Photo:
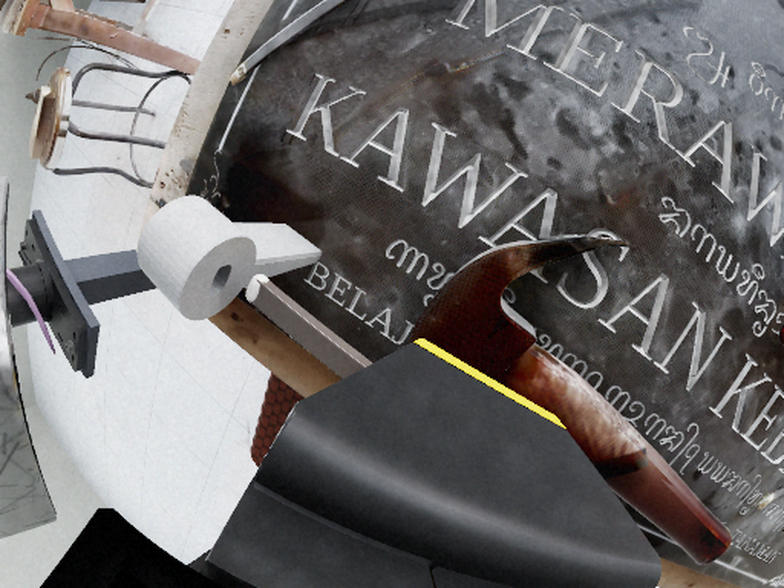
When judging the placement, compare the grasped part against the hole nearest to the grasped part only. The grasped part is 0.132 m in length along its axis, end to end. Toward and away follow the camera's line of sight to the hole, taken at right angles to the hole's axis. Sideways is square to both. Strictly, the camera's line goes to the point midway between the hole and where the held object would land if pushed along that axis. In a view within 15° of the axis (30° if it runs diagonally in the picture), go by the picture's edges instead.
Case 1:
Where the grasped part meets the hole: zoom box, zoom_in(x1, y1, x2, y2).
zoom_in(180, 210, 340, 370)
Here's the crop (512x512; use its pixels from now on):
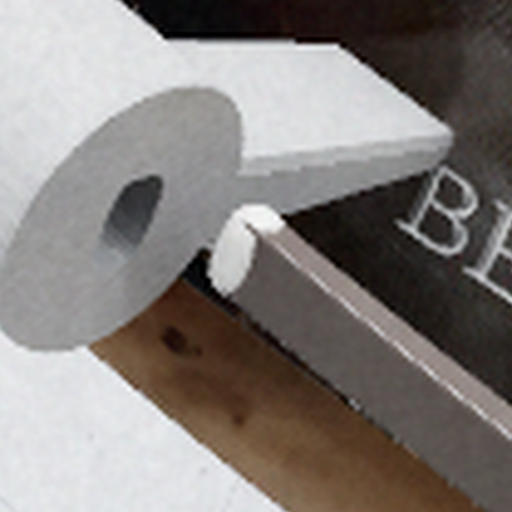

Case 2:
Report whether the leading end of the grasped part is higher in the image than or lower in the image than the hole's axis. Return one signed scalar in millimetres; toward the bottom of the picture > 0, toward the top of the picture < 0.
-5.6

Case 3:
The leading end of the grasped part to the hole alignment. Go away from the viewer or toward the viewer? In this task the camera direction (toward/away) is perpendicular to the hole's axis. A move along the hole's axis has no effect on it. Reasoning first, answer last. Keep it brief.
Leading end at (230, 238), hole at (127, 224)
Gap along the axis ≈ 8.5 mm
Pushed straight in, it lands at (173, 188)
Its miss has a component of 11.0 px away from the viewer
Scale that way ≈ 4.98 px/mm
Offset = 11.0 / 4.98 = 2.2 mm
Answer: Toward

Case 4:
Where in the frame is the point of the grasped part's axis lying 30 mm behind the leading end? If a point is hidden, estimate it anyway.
(464, 431)

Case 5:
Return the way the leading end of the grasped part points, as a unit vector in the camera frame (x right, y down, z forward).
[-0.80, -0.58, 0.16]

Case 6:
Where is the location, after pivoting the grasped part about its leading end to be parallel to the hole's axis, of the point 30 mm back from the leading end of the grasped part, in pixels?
(465, 434)
